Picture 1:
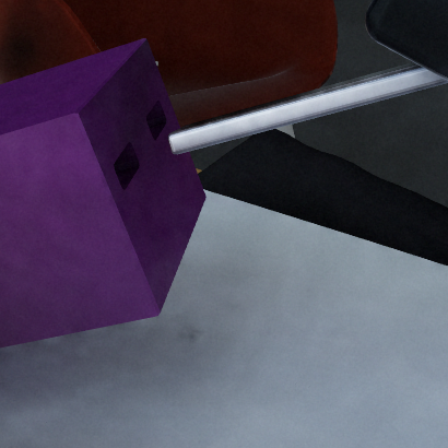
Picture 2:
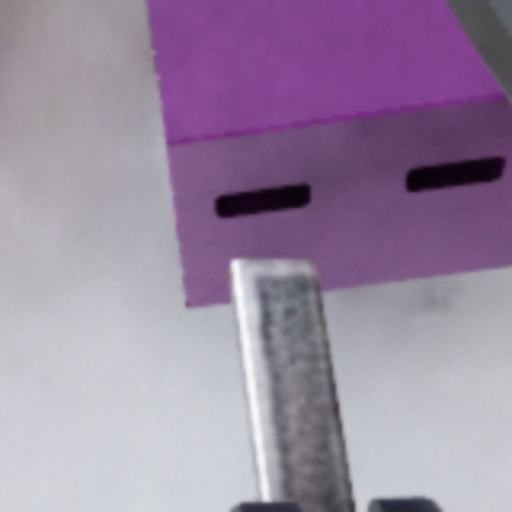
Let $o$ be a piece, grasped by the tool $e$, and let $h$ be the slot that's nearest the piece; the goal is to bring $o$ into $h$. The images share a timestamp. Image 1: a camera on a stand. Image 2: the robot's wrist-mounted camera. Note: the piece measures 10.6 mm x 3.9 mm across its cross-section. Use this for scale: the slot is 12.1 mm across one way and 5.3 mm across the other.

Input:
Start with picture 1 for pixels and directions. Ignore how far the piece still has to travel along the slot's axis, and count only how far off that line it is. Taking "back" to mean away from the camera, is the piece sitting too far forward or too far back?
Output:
too far forward
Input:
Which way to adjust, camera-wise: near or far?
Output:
Far.
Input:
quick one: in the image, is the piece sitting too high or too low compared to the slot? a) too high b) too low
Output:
a
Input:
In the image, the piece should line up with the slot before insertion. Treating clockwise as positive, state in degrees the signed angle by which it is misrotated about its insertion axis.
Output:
+13°
